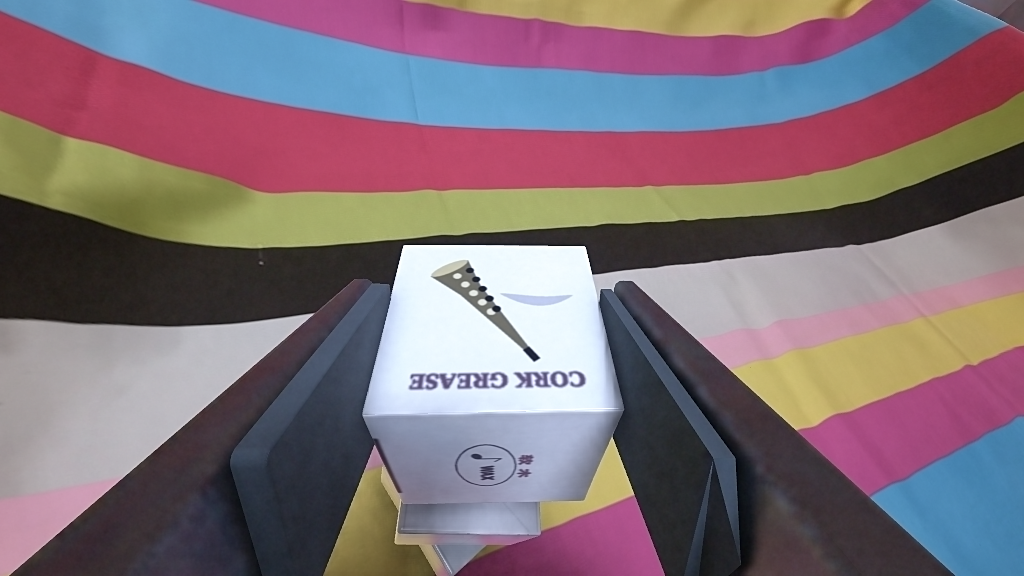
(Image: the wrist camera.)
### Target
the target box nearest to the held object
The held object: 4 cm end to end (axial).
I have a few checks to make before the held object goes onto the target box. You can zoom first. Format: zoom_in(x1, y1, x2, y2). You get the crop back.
zoom_in(290, 236, 630, 576)
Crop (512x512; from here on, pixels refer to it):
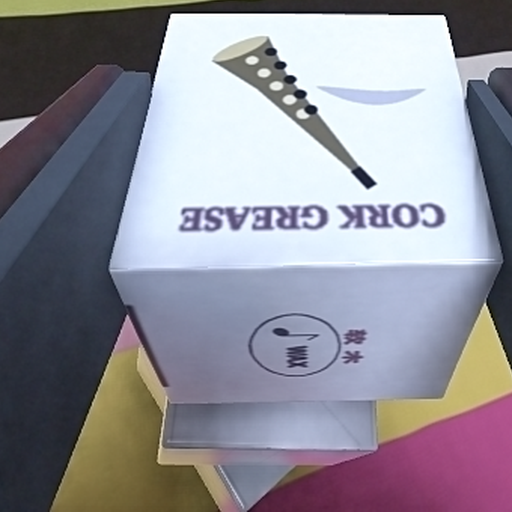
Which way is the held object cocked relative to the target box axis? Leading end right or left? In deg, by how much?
right, 13.2°
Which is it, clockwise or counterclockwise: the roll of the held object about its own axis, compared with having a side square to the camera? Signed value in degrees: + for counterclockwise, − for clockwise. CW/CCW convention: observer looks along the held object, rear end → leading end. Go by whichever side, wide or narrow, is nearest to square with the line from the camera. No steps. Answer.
+0.1
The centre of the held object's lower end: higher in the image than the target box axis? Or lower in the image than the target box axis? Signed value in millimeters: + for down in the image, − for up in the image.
-0.1
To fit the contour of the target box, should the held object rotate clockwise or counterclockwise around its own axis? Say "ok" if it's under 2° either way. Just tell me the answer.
ok
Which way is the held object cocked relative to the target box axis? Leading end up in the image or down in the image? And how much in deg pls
down, 9.4°
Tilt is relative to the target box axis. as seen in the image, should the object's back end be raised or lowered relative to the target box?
it should be lowered.
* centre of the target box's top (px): (279, 320)
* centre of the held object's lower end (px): (308, 274)
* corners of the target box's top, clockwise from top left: (192, 205), (369, 223), (380, 452), (159, 449)
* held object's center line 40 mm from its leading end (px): (308, 111)
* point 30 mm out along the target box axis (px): (315, 271)
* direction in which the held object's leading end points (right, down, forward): [-0.03, 0.72, 0.70]
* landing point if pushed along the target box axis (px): (276, 319)
